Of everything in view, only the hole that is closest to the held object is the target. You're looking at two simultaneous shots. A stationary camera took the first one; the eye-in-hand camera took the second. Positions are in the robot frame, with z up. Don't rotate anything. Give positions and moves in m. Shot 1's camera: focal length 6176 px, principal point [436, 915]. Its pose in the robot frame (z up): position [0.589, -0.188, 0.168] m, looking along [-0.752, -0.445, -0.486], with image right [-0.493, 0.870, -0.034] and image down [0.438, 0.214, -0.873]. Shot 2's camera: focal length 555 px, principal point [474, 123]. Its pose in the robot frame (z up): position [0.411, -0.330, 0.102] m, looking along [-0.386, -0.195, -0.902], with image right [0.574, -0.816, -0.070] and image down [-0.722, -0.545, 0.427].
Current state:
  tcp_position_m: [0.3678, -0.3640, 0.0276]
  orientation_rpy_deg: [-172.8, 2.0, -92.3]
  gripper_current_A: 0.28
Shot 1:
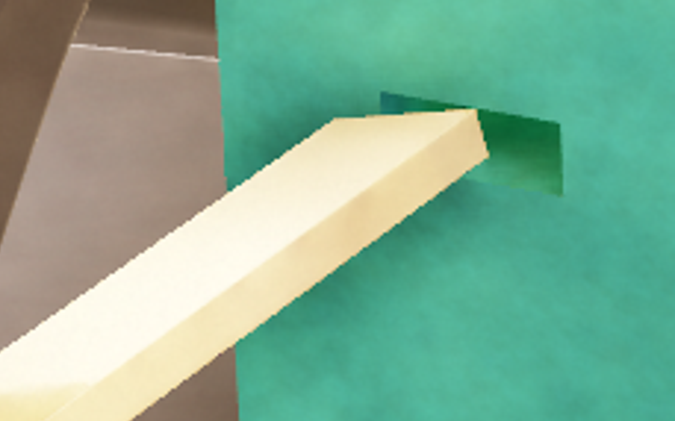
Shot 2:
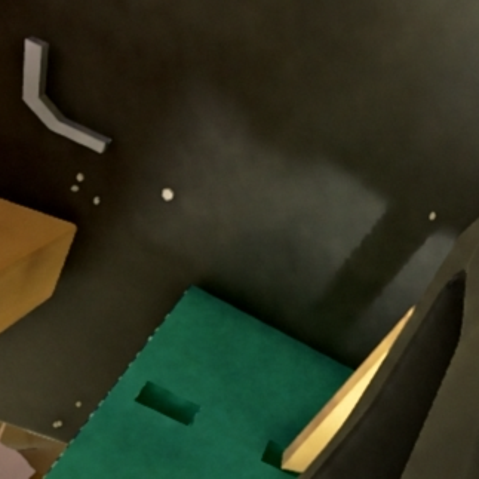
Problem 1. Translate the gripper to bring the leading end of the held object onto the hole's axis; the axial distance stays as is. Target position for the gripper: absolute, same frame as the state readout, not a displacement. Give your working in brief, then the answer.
Now at [0.3678, -0.3640, 0.0276]
Move by [0.0000, 0.0025, -0.0010]
x: 0.3678 + 0.0000 = 0.3678
y: -0.3640 + 0.0025 = -0.3615
z: 0.0276 - 0.0010 = 0.0266
=> [0.3678, -0.3615, 0.0266]
